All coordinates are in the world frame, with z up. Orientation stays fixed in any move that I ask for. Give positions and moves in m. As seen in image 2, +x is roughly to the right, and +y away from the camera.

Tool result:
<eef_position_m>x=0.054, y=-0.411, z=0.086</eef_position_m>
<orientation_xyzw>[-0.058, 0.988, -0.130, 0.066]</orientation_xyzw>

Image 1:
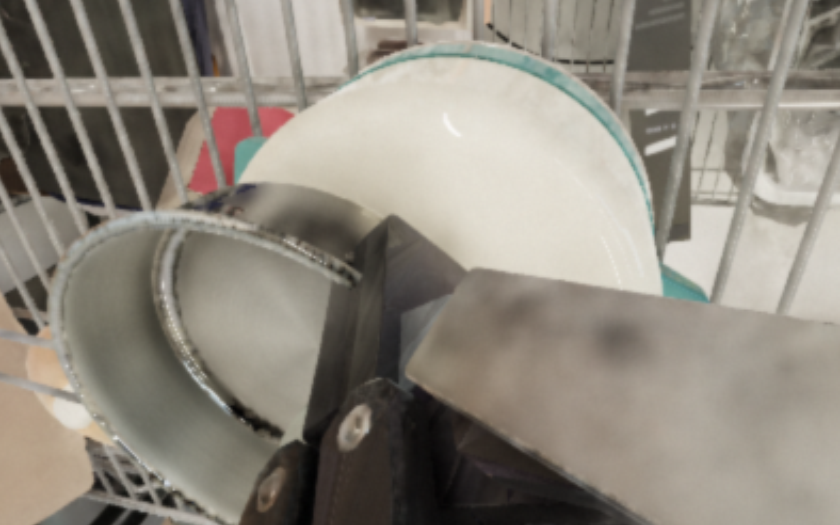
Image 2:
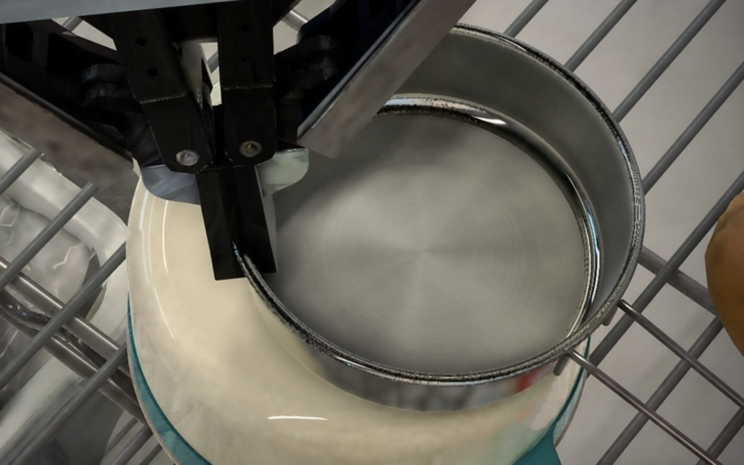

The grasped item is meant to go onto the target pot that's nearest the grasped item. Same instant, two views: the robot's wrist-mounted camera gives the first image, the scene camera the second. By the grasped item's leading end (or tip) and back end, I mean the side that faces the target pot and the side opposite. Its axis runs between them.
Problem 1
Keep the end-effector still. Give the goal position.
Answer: x=0.054, y=-0.411, z=0.086
